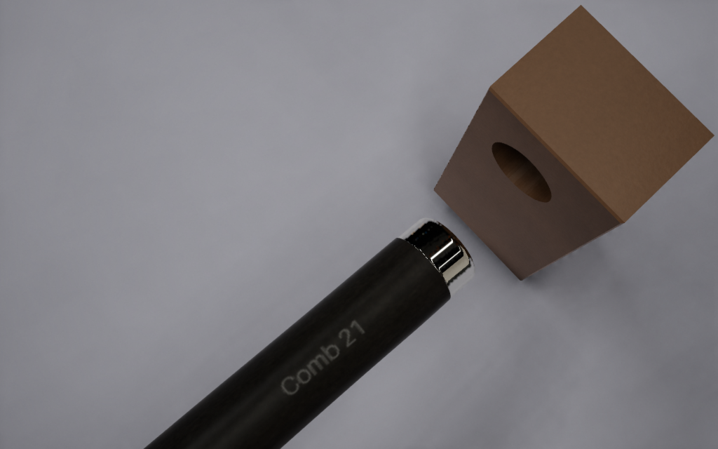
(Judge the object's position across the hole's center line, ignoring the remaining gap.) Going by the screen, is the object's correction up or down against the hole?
The correction is up on the screen.

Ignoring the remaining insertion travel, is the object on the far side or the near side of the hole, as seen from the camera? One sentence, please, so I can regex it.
It is on the near side.

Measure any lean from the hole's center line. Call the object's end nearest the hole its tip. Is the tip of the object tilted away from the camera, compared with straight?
Yes

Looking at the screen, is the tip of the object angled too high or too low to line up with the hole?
Too low
